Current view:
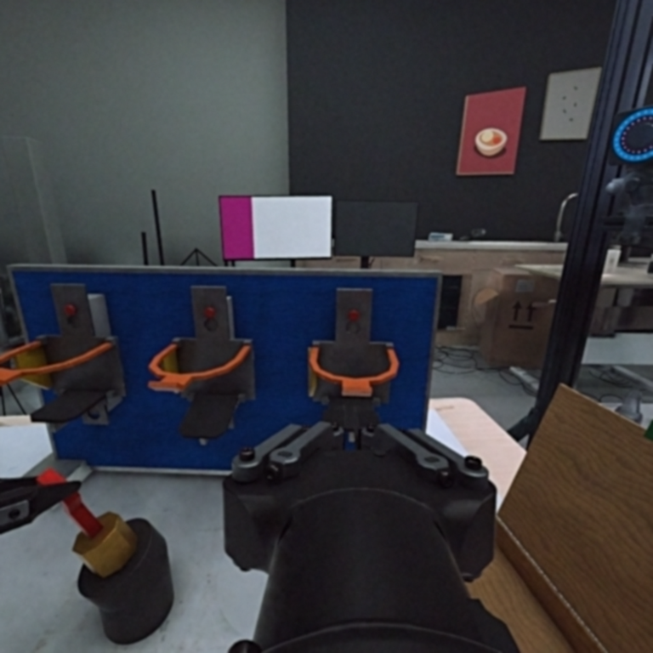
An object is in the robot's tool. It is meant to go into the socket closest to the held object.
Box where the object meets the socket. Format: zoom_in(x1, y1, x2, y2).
zoom_in(20, 430, 200, 610)
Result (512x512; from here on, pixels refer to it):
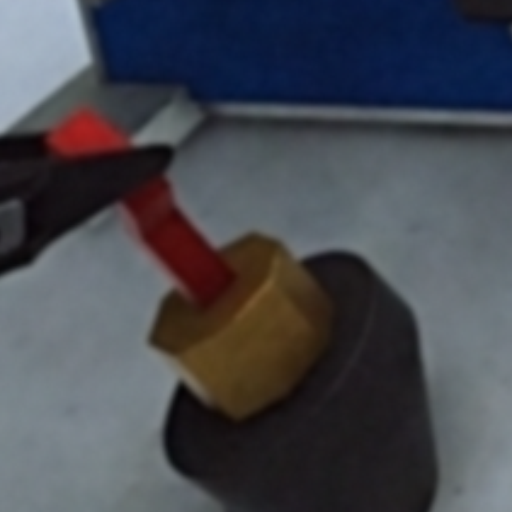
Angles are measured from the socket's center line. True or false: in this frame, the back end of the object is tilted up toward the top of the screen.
True
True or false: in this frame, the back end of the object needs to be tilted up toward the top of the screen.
False
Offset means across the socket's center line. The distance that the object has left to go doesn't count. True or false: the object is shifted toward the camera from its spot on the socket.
True
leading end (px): x=274, y=354
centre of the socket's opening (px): x=272, y=353
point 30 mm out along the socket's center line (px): x=209, y=298
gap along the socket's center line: 1.8 mm
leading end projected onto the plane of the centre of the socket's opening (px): x=278, y=358
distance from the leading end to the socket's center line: 3.6 mm
